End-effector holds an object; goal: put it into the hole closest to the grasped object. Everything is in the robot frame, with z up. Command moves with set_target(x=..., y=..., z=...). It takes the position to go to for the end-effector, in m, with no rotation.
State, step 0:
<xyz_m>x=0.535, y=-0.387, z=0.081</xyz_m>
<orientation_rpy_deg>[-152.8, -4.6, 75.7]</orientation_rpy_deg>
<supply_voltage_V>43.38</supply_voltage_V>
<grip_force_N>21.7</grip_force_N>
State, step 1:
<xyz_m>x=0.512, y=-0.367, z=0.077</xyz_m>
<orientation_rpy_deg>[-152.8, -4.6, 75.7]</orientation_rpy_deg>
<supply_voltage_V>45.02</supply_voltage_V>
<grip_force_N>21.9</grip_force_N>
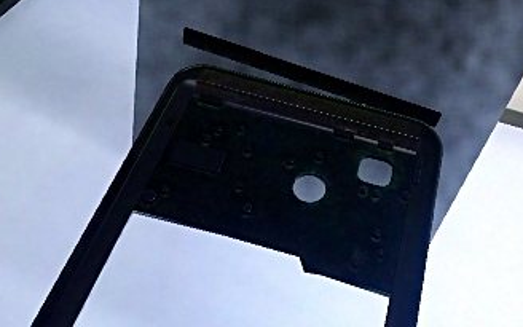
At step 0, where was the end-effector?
x=0.535, y=-0.387, z=0.081

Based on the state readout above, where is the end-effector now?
x=0.512, y=-0.367, z=0.077
